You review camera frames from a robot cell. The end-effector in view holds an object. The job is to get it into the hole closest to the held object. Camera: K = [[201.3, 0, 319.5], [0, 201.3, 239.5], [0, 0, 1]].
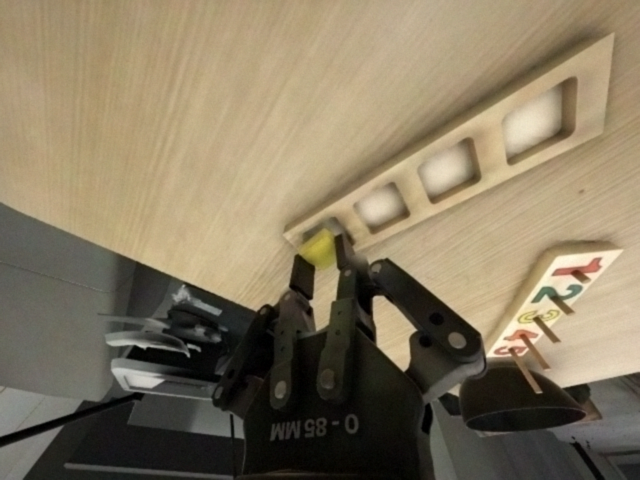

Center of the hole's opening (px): (328, 239)
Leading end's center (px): (323, 245)
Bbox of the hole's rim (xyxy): [299, 215, 356, 260]
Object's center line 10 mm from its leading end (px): (324, 254)
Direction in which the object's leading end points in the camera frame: [-0.05, -0.71, 0.71]
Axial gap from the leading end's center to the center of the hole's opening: 5.6 mm
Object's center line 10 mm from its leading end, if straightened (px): (323, 253)
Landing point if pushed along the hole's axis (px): (323, 241)
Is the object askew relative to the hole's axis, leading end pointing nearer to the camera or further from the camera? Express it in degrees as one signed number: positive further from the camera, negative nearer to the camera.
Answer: -8
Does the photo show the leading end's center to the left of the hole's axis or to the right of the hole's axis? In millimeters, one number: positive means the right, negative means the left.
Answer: -4.3
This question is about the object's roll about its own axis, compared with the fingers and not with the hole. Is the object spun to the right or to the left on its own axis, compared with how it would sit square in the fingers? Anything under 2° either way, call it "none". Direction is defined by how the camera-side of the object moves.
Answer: Left
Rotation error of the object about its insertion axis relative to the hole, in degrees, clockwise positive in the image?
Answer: -11
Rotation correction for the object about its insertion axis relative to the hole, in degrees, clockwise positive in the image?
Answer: +11
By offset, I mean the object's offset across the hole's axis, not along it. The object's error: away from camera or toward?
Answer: Away from the camera.
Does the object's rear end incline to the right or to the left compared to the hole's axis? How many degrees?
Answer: 4° right
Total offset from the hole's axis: 4.9 mm
